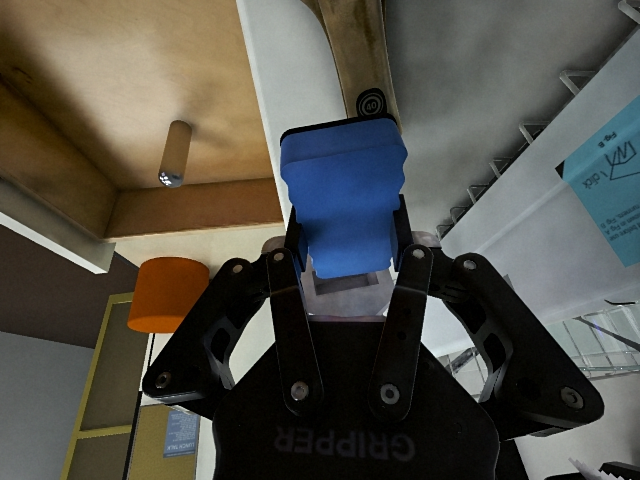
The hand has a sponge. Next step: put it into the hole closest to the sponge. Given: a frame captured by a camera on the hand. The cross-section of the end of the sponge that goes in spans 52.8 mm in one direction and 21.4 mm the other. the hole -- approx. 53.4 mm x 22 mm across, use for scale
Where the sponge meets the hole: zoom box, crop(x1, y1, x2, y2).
crop(220, 70, 500, 350)
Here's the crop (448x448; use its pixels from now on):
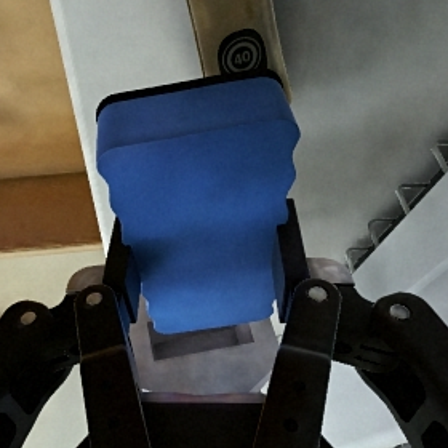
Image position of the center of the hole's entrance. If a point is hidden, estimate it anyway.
[199, 331]
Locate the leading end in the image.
[211, 307]
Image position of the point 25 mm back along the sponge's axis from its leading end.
[208, 277]
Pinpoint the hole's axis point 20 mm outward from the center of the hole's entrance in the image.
[202, 316]
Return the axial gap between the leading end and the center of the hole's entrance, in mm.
34.8
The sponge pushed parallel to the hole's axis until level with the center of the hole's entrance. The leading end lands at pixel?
[206, 334]
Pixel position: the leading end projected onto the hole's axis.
[204, 303]
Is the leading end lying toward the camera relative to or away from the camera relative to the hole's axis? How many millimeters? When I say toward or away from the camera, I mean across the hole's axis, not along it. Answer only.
0.9 mm toward
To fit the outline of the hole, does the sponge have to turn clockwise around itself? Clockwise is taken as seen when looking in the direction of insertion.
no
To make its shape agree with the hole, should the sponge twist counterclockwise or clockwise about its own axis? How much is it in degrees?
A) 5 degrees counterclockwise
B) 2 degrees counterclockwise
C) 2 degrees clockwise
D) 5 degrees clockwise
A
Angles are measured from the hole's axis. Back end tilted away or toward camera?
away
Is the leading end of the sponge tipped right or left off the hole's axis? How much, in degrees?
8 degrees right
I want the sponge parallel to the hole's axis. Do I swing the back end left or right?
right
